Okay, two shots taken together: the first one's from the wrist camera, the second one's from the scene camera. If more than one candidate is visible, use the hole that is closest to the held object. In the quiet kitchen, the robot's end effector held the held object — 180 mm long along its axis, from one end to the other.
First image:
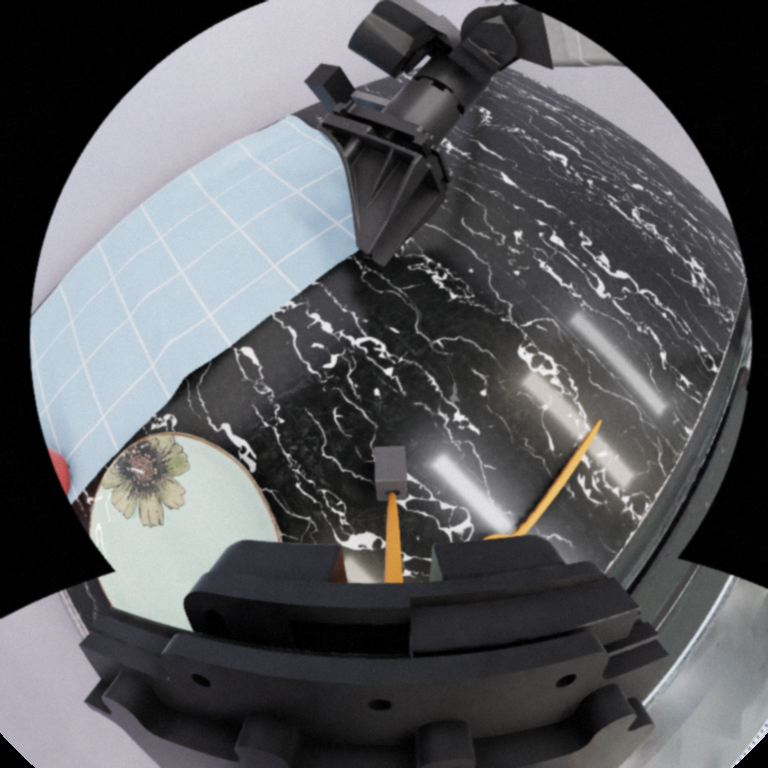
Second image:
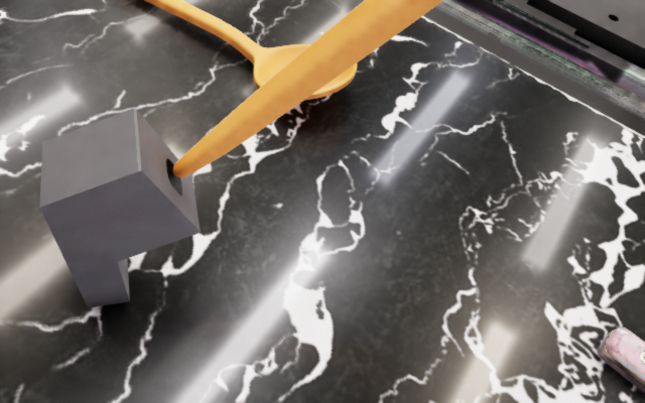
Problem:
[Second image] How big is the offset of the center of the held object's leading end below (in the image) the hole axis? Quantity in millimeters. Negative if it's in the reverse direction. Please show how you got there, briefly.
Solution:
Leading end at (175, 173), hole at (174, 177)
Gap along the axis ≈ 0.9 mm
Pushed straight in, it lands at (172, 175)
Its miss has a component of 2.9 px toward the top of the picture
Scale that way ≈ 3.85 px/mm
Offset = 2.9 / 3.85 = 0.8 mm
Answer: -0.8
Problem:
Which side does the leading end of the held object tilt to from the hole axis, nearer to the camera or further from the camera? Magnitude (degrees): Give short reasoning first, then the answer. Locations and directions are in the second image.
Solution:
If it were straight, the held object would be seen about 73° from end-on
It's seen about 55° from end-on
Its back end leans 73 - 55 = 18° nearer to the camera, so its leading end points further from the camera
Answer: Further, 18°
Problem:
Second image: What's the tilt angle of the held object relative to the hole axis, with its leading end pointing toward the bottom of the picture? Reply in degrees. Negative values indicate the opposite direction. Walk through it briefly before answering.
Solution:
Leading end at (175, 173)
50 mm back along its center line: (324, 59)
If it were straight, that would be at (357, 108)
The difference has a component of 53.5 px toward the top of the picture
At about 4.27 px/mm, that's 53.5 / 4.27 = 12.5 mm
Its back end leans asin(12.5 / 50) = 14° that way, so its leading end points toward the bottom of the picture
Answer: 14
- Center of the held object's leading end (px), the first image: (392, 493)
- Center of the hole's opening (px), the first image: (392, 493)
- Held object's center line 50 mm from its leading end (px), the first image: (393, 553)
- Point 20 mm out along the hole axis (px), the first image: (393, 521)
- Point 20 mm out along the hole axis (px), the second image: (245, 151)
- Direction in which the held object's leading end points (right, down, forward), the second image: [-0.77, 0.49, 0.41]
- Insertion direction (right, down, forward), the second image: [-0.94, 0.33, 0.07]
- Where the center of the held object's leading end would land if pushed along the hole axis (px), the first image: (392, 492)
